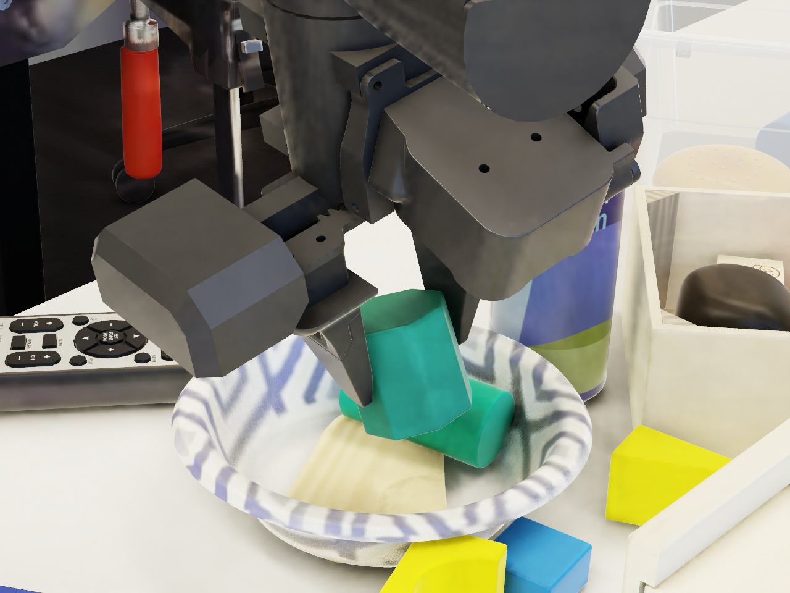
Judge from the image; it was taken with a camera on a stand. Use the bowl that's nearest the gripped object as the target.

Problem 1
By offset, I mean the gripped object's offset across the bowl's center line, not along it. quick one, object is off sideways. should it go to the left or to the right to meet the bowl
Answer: to the left
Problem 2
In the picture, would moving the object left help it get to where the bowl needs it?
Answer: Yes
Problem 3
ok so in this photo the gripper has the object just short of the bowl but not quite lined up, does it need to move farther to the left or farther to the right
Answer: farther to the left
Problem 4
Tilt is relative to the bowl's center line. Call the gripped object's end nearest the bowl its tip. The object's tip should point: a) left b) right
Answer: a
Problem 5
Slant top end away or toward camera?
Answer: toward
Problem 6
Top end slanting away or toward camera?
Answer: away
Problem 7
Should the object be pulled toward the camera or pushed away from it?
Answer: pushed
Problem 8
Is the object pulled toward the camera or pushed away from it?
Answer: pulled
